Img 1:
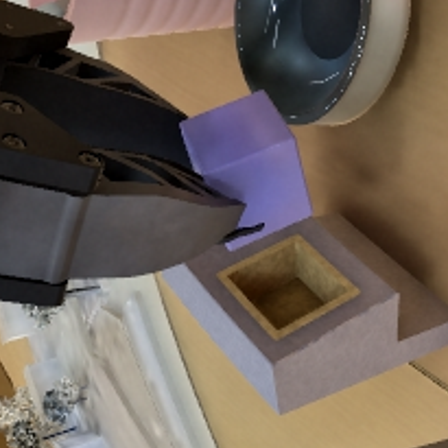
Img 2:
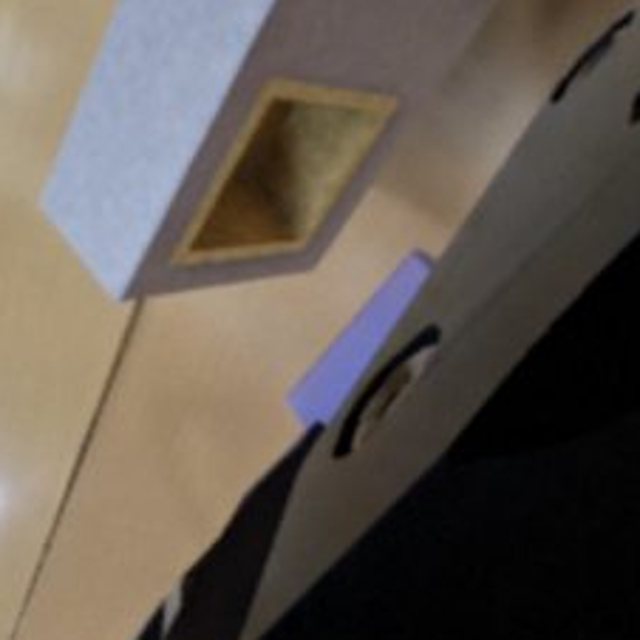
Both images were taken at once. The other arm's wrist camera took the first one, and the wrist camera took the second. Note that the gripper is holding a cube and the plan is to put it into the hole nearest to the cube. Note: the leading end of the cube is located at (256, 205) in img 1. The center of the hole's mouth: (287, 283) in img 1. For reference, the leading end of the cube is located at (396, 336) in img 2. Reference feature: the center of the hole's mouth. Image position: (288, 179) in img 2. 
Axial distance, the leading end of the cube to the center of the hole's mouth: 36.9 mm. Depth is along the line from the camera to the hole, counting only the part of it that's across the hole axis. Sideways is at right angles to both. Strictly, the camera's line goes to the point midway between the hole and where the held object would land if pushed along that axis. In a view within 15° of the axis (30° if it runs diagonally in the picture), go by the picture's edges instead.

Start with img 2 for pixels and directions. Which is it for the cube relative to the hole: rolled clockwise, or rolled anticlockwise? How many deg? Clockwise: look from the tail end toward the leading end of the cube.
clockwise, 13°
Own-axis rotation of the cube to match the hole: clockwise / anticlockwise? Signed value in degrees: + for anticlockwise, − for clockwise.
13
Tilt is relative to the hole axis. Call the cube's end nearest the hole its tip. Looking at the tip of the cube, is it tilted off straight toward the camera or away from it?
Away
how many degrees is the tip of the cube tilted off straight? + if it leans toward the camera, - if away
-11°
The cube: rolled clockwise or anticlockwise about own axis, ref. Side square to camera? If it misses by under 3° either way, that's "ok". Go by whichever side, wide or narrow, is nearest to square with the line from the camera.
anticlockwise
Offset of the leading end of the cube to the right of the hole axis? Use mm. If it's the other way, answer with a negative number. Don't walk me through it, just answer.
-4
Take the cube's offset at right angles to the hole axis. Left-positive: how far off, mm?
4 mm
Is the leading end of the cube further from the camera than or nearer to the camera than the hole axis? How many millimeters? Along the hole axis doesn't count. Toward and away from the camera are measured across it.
nearer, 8 mm
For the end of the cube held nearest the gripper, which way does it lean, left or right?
left
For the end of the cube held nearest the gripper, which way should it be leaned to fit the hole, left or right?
right
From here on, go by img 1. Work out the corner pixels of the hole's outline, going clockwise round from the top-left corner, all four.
(226, 275), (296, 241), (349, 291), (277, 331)
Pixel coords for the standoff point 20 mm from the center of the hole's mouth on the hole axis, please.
(284, 238)
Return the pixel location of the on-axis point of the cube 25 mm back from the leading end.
(237, 139)
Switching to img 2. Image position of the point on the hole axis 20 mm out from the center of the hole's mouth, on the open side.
(359, 258)
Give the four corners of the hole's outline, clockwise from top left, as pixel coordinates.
(272, 97), (383, 111), (300, 240), (187, 252)
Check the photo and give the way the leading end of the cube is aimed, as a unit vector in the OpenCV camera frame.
[-0.57, -0.71, 0.42]
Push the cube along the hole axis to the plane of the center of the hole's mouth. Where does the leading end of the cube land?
(254, 176)
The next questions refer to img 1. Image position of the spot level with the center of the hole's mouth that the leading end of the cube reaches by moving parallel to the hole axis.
(264, 293)
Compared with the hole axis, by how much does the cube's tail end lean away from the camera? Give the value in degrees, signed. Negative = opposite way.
-2
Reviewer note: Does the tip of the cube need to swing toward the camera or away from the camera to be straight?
The tip needs to swing 2° toward the camera.
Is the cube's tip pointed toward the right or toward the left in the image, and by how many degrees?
Toward the right, 11°
